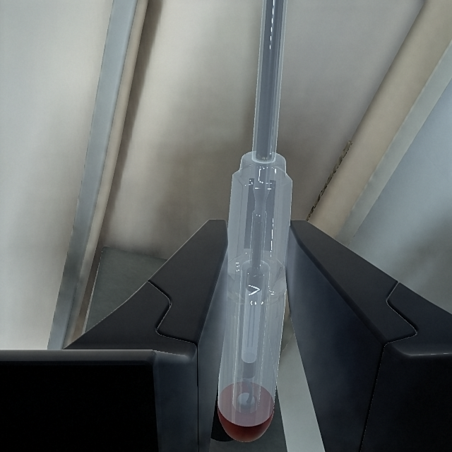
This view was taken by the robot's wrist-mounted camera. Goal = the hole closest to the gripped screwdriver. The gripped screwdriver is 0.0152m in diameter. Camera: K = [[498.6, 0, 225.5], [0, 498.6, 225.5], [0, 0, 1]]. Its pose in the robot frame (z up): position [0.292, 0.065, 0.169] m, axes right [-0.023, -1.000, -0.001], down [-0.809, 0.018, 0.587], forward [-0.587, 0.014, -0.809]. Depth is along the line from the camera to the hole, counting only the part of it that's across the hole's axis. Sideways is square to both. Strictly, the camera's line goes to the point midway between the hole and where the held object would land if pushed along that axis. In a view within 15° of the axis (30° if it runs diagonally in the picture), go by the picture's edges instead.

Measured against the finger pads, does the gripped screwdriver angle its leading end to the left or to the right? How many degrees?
left, 1°
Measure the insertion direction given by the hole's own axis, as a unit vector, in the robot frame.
[-0.94, 0.34, 0.00]
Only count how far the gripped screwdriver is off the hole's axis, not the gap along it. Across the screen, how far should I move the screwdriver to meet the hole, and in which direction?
7.1 mm to the left
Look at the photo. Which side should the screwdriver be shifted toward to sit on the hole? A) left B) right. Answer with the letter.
A
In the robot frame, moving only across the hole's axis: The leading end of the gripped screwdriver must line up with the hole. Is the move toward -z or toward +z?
-z
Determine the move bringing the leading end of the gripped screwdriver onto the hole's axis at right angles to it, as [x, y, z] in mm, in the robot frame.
[0.7, 1.9, -11.5]
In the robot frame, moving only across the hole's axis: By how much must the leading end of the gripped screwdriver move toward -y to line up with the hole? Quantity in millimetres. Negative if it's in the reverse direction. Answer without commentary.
-1.9
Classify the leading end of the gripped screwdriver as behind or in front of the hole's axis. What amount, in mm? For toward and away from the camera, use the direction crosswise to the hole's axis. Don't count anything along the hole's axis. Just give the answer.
in front, 9.2 mm
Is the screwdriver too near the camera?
Yes
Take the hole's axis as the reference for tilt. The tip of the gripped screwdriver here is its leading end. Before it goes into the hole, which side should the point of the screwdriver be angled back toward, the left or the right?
It should be angled back toward the left.
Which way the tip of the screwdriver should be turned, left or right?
It should be turned to the left.
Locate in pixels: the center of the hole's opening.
(220, 416)
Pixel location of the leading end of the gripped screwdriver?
(244, 424)
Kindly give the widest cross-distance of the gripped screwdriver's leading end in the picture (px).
45 px
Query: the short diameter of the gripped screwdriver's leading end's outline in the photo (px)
38 px
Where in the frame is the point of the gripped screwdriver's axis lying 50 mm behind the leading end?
(255, 274)
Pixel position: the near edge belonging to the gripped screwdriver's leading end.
(234, 442)
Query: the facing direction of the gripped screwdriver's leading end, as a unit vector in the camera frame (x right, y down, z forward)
[-0.03, 0.87, 0.49]
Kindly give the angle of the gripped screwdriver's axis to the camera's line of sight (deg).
39°
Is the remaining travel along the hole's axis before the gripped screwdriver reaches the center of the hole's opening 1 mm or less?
no
